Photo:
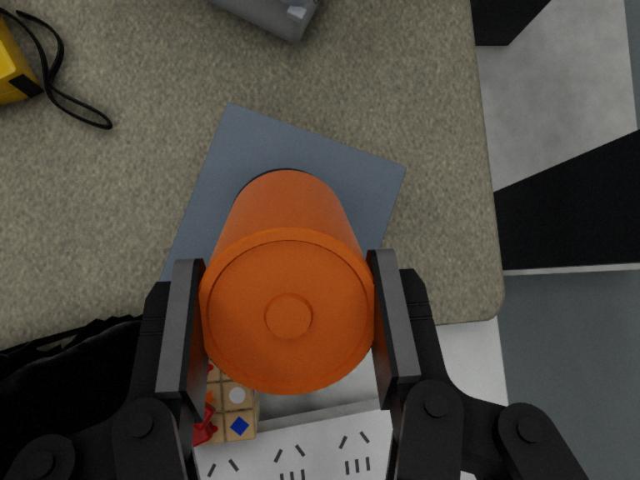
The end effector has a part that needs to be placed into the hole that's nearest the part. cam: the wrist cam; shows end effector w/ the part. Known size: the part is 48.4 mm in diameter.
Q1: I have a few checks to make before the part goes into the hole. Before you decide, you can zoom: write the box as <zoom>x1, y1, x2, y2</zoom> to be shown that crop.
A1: <zoom>140, 0, 530, 390</zoom>
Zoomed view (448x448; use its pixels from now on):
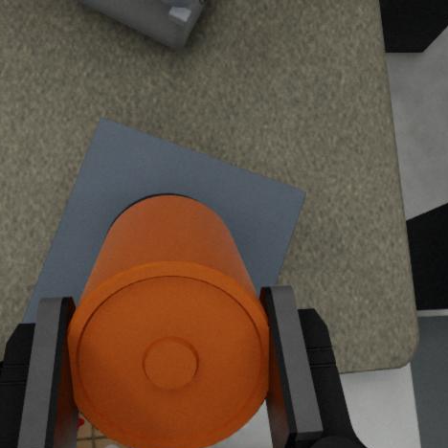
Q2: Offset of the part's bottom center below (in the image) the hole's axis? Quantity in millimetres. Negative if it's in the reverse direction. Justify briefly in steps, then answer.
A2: Bottom at (169, 261), hole at (167, 256)
Gap along the axis ≈ 25.1 mm
Pushed straight in, it lands at (168, 268)
Its miss has a component of 11.6 px toward the bottom of the picture
Scale that way ≈ 2.44 px/mm
Offset = 11.6 / 2.44 = 4.8 mm
So: 4.8
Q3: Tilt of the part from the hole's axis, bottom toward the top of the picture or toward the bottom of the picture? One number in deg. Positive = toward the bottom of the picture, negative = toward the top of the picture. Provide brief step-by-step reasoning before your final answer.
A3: Bottom at (169, 261)
50 mm back along its center line: (170, 313)
If it were straight, that would be at (171, 240)
The difference has a component of 71.6 px toward the bottom of the picture
At about 3.62 px/mm, that's 71.6 / 3.62 = 19.8 mm
Its back end leans asin(19.8 / 50) = 23° that way, so its bottom points toward the top of the picture
So: -23
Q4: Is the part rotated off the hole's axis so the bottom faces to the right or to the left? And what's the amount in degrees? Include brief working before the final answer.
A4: Bottom at (169, 261)
50 mm back along its center line: (170, 313)
If it were straight, that would be at (171, 240)
The difference has a component of 0.9 px to the left
At about 3.64 px/mm, that's 0.9 / 3.64 = 0.2 mm
Its back end leans asin(0.2 / 50) = 0° that way
So: 0 degrees
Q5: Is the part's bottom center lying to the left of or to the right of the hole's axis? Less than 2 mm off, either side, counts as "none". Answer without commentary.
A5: none
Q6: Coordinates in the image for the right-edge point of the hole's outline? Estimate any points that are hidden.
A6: (232, 257)
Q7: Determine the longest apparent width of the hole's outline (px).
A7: 129 px
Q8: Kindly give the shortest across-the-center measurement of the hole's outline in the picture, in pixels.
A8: 127 px
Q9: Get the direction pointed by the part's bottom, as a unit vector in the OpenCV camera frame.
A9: [-0.07, -0.31, 0.95]
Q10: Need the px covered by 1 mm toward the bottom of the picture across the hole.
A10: 2.4
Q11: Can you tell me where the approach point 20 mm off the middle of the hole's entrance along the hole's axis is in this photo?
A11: (168, 250)
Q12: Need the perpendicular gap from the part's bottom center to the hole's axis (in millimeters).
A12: 4.8 mm
